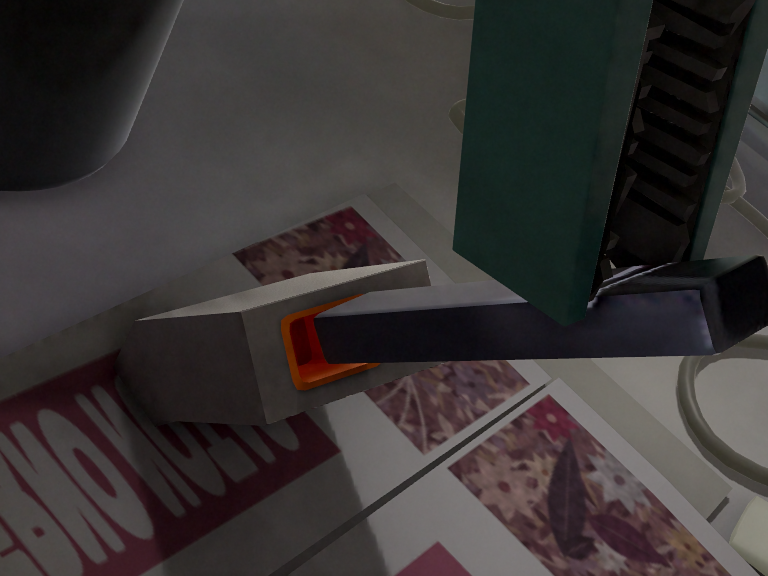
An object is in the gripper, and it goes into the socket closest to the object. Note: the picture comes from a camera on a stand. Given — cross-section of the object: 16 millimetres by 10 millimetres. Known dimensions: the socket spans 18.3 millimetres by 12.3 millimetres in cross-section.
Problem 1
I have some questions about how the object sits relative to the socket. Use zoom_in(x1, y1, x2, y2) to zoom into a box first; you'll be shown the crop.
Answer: zoom_in(190, 180, 550, 540)
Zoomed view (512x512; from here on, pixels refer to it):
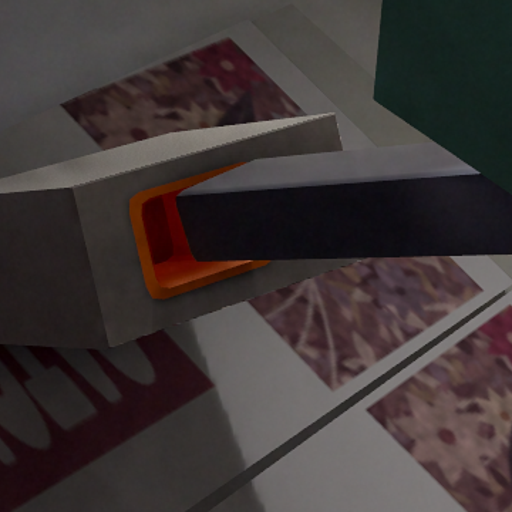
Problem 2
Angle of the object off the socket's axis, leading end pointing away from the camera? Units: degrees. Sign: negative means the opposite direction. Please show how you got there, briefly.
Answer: If it were straight, the object would be seen about 35° from end-on
It's seen about 36° from end-on
Its tail end leans 36 - 35 = 1° further from the camera, so its leading end points nearer to the camera
Answer: -1
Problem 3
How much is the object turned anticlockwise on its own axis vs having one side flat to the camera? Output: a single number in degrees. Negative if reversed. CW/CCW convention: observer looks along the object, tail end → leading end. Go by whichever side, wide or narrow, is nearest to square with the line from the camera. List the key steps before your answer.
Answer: Across its leading end, its midline runs from [215, 174] to [237, 244]
Square to the camera, that would run from [224, 172] to [228, 247]
So it's rolled about 17° anticlockwise
Answer: 17
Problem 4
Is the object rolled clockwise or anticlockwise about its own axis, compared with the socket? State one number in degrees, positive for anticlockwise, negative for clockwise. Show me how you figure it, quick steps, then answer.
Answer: Across its leading end, its midline runs from [215, 174] to [237, 244]
Matched to the socket, that would run from [218, 173] to [234, 246]
So it's rolled about 5° anticlockwise
Answer: 5
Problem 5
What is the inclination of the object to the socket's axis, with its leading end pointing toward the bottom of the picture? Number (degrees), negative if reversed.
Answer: 0
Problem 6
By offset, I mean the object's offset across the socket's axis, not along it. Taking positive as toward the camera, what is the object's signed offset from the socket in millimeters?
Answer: -1.7 mm
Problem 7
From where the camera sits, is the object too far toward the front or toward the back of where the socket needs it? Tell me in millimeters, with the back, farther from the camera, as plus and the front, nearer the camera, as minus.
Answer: +1.7 mm
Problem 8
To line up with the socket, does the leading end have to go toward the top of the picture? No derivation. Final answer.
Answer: no
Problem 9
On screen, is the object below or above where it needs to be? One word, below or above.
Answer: above
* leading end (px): [226, 210]
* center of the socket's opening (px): [203, 229]
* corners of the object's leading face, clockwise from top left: [169, 194], [260, 155], [281, 224], [191, 265]
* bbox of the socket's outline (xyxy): [138, 169, 266, 291]
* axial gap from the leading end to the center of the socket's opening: 3.1 mm
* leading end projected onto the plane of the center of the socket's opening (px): [213, 210]
